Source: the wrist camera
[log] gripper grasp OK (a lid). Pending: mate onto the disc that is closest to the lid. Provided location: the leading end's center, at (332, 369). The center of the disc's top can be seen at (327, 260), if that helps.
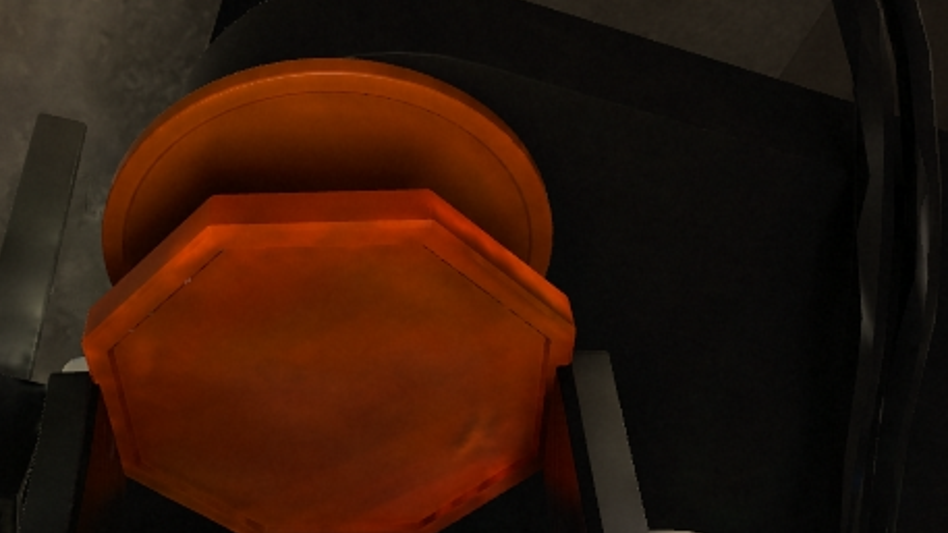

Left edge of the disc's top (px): (101, 265)
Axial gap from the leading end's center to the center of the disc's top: 17.4 mm
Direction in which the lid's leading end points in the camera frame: [-0.02, -0.67, 0.75]
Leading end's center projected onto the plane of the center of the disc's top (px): (330, 280)
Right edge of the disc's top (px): (552, 255)
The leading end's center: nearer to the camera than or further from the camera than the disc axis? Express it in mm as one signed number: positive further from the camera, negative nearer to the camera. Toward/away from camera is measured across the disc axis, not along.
+4.3
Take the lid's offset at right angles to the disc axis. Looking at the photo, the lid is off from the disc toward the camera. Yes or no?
No
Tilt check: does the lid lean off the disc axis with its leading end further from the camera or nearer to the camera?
Further
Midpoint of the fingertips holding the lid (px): (333, 371)
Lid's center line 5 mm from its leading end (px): (333, 396)
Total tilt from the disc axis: 3.2°
